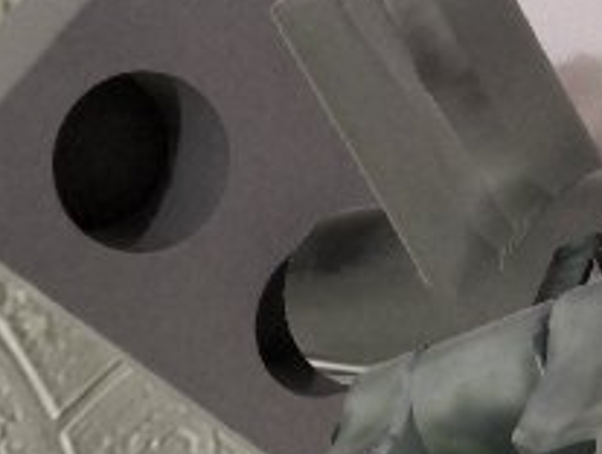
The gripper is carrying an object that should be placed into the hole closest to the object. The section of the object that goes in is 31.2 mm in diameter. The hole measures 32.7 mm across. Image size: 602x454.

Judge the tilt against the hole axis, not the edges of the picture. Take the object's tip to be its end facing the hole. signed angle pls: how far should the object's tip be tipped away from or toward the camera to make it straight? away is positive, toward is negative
-5°
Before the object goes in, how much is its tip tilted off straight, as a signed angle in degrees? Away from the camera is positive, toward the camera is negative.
+5°
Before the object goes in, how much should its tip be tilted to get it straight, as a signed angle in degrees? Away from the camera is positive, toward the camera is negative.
-5°
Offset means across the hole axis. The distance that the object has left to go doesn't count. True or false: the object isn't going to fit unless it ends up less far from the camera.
False
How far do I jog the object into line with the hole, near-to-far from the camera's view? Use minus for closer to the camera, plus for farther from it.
+15.6 mm
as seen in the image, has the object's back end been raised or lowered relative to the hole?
it's been raised.
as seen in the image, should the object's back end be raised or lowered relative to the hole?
it should be lowered.
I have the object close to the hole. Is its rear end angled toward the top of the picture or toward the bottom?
Top
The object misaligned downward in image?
No
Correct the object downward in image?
Yes
